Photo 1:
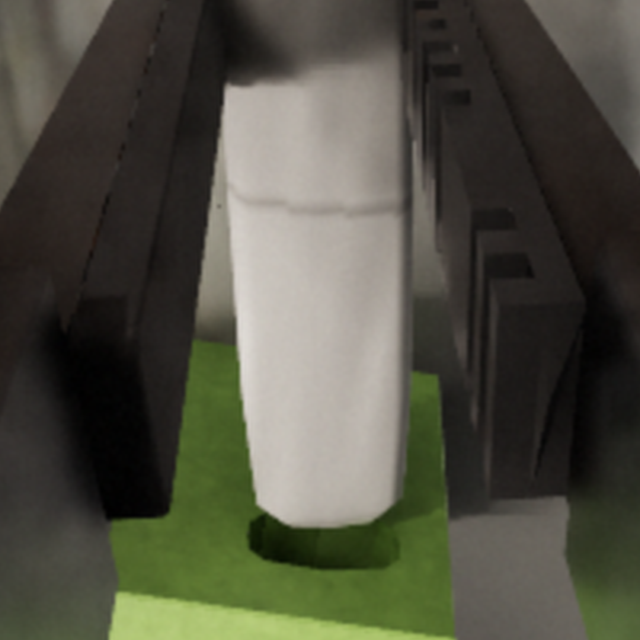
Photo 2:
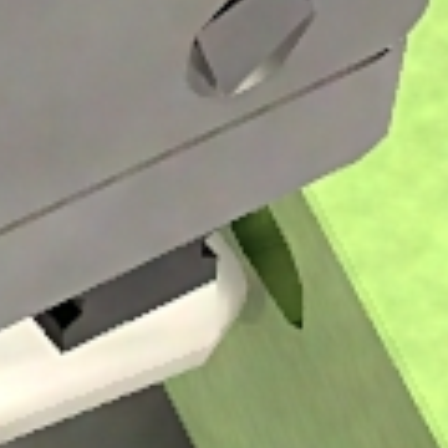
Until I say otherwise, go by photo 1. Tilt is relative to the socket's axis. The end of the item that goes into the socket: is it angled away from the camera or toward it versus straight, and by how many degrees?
Away from the camera, 14°

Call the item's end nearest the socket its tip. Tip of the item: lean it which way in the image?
Left

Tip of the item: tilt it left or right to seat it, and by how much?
Left by 7°

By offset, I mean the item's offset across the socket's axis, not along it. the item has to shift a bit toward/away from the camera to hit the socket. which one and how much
toward, 2 mm
